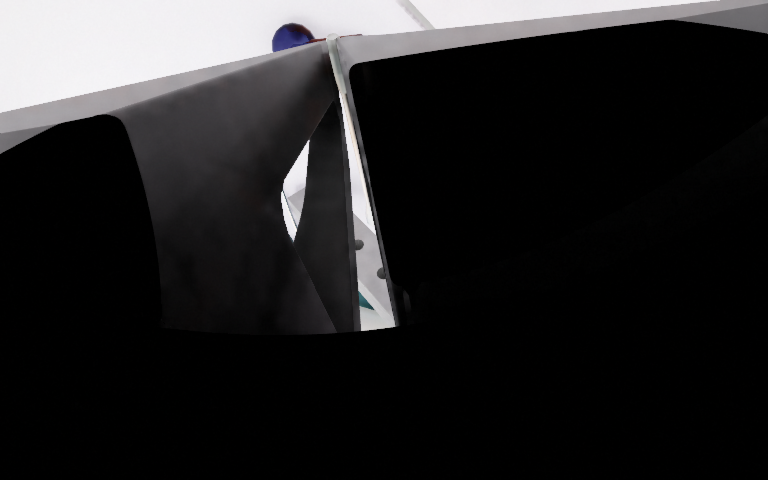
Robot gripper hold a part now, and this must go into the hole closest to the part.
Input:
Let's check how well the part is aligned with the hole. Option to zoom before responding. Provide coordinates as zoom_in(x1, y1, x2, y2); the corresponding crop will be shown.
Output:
zoom_in(290, 160, 450, 320)
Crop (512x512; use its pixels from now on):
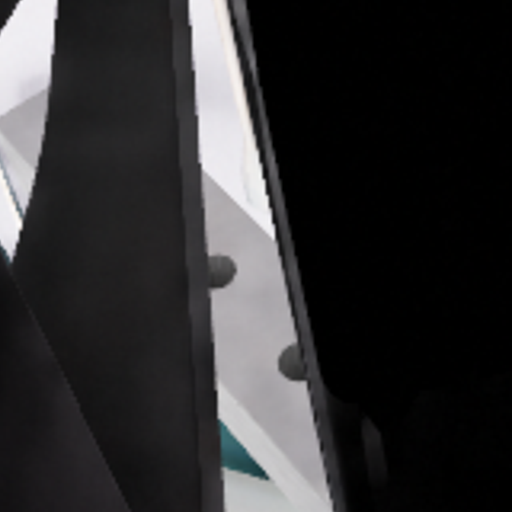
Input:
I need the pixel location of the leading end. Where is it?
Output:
[267, 205]
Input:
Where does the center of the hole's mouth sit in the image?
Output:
[300, 362]
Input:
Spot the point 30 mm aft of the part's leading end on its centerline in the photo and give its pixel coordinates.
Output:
[231, 40]
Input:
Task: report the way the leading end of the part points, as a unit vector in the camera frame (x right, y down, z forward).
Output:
[0.09, 0.48, 0.87]
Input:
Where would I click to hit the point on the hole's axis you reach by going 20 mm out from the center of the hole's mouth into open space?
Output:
[283, 278]
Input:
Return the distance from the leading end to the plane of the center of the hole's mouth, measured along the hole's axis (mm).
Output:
31.3 mm
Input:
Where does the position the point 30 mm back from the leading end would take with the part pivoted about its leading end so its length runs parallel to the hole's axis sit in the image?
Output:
[228, 12]
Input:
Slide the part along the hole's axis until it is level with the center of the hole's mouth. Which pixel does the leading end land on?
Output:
[296, 345]
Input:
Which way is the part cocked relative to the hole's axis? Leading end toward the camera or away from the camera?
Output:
away
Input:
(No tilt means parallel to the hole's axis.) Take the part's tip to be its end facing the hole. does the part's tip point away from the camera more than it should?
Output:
yes
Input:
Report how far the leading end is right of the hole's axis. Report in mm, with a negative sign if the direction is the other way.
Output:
0.0
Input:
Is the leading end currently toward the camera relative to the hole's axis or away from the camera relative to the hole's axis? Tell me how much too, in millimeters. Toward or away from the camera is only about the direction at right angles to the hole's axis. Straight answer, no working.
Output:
away, 2.7 mm
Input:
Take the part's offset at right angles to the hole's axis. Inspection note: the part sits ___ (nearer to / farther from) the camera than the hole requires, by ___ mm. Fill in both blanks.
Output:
Farther from, 2.7 mm
